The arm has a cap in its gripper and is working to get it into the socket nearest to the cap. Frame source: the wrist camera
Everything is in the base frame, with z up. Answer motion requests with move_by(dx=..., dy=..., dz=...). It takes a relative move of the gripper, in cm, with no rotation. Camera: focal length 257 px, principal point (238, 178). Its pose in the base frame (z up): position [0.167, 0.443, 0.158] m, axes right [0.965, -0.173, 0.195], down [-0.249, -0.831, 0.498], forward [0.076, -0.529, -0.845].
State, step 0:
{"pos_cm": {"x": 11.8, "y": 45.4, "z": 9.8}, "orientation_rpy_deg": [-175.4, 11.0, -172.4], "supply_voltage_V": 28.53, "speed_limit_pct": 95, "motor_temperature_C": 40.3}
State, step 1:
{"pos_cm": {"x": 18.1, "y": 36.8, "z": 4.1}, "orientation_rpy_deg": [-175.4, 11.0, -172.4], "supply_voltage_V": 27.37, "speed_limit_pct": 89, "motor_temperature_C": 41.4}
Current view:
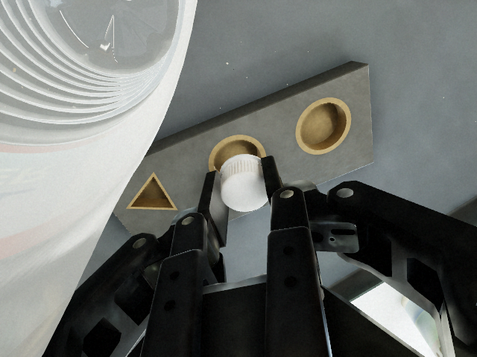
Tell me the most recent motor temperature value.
41.4 C

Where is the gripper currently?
{"x": 18.1, "y": 36.8, "z": 4.1}

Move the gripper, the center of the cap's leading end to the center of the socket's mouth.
move_by(dx=0.0, dy=-0.2, dz=-1.8)

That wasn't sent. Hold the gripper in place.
move_by(dx=0.0, dy=0.0, dz=0.0)

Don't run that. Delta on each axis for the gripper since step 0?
{"x": 6.3, "y": -8.6, "z": -5.7}
